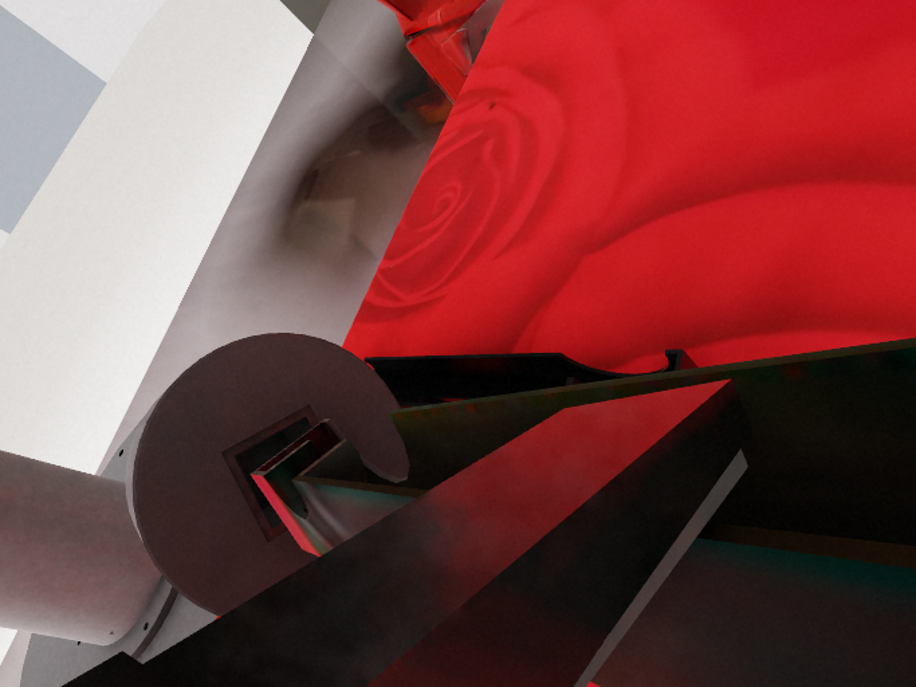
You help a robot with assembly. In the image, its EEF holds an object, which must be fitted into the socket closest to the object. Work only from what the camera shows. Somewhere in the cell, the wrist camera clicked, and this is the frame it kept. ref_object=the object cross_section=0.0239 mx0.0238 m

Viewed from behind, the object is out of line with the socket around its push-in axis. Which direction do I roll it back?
Clockwise
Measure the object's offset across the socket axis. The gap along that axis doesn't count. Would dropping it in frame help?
No
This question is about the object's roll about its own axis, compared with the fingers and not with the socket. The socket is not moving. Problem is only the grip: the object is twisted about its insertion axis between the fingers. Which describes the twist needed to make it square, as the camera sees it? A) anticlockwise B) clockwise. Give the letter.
B
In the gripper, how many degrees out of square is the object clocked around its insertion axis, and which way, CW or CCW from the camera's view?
10° CCW
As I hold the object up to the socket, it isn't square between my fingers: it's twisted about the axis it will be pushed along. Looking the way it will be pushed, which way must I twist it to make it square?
Clockwise
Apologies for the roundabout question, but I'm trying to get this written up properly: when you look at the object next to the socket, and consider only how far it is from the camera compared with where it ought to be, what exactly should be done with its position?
Move it farther from the camera
